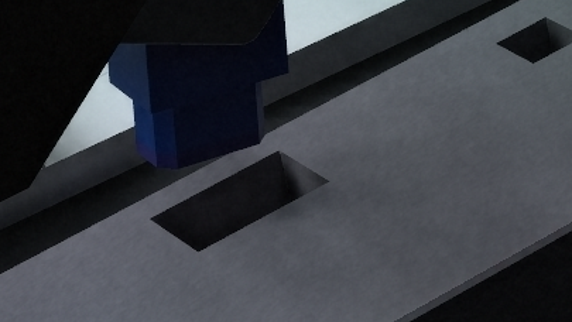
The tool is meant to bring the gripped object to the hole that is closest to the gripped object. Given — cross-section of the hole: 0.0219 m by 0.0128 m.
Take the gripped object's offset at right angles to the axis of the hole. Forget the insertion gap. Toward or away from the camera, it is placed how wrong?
Too far away from the camera
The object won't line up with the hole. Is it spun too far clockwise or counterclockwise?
It's spun 3° too far clockwise.
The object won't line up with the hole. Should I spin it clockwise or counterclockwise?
Spin it 3° counterclockwise.
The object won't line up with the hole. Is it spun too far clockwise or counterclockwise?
It's spun 3° too far clockwise.
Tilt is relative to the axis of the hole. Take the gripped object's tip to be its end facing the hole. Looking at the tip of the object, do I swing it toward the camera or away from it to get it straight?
Away
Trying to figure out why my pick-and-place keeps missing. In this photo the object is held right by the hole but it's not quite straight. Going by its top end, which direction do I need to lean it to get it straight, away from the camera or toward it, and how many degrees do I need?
Toward the camera, 4°
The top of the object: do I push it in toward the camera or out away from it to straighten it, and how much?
In toward the camera, 4 degrees
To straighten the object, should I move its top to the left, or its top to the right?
Top to the left
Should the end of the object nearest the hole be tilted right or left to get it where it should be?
right
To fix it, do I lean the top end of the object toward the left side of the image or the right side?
Left side
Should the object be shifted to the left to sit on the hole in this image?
No
